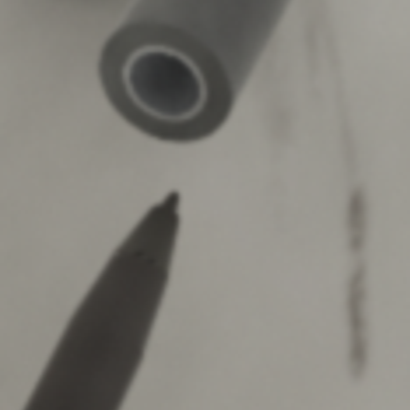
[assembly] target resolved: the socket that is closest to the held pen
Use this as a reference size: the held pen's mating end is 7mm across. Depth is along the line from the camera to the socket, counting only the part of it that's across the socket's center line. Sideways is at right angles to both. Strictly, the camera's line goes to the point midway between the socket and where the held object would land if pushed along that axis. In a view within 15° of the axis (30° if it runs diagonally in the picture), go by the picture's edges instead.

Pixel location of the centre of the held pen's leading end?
(176, 192)
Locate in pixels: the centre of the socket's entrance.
(164, 84)
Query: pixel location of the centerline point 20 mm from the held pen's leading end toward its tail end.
(110, 329)
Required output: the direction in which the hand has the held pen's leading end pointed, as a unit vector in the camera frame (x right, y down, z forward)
[0.35, -0.81, 0.48]
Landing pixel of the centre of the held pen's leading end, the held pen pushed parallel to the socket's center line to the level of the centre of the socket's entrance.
(184, 177)
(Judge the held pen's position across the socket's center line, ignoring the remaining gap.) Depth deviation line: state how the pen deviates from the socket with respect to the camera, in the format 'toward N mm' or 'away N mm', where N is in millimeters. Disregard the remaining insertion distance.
away 10.4 mm
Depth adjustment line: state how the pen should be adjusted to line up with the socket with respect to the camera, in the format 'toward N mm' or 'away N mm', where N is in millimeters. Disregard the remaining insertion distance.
toward 10.4 mm
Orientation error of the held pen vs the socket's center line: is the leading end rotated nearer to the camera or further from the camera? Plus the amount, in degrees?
10° nearer
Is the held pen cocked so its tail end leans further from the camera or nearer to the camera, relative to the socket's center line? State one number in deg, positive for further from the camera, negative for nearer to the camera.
10
